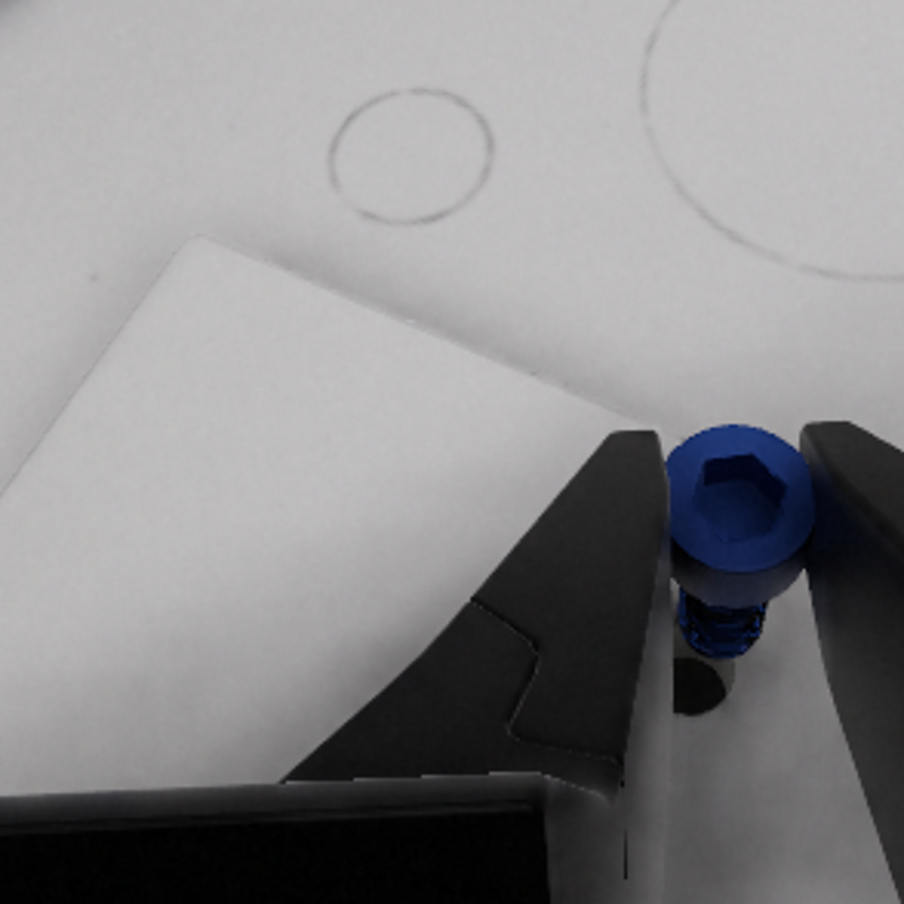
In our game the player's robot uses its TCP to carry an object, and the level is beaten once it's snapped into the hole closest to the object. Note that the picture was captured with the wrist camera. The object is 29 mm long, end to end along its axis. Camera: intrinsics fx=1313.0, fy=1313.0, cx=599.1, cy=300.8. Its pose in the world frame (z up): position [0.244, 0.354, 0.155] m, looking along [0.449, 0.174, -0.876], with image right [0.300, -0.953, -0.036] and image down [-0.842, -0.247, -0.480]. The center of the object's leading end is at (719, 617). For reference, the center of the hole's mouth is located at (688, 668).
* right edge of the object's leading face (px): (763, 617)
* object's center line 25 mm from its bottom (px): (735, 512)
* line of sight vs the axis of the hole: 13.2°
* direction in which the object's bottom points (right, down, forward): [0.03, 0.55, 0.84]
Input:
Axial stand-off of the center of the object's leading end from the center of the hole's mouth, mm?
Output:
Hard to tell when looking along the axis: about 0 to 13 mm. A look from the side would settle it.
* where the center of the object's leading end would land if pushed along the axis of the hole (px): (717, 632)
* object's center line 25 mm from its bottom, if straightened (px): (733, 534)
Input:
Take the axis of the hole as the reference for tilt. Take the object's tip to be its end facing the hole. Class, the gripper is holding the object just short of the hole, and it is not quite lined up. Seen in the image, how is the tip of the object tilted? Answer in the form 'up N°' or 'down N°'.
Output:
down 4.4°
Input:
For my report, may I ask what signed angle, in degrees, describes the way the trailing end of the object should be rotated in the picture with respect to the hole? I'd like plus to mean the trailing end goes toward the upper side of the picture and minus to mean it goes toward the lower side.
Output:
-4.4°
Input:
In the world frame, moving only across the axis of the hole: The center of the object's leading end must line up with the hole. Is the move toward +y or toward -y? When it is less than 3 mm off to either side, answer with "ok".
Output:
ok
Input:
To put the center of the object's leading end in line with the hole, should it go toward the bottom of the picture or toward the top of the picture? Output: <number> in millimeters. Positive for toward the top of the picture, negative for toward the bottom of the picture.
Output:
-3.6
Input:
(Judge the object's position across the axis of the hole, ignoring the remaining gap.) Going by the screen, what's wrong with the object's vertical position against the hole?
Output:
It's high
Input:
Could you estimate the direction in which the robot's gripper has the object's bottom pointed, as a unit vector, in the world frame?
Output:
[-0.08, -0.01, -1.00]
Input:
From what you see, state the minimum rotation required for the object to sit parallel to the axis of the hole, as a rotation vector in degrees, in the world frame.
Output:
[1, -4, 0]
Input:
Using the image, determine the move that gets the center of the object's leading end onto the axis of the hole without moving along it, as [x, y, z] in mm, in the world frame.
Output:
[-4.3, 1.8, 0.0]
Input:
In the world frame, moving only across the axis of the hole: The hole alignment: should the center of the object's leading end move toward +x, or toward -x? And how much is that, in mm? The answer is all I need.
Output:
-x, 4.3 mm
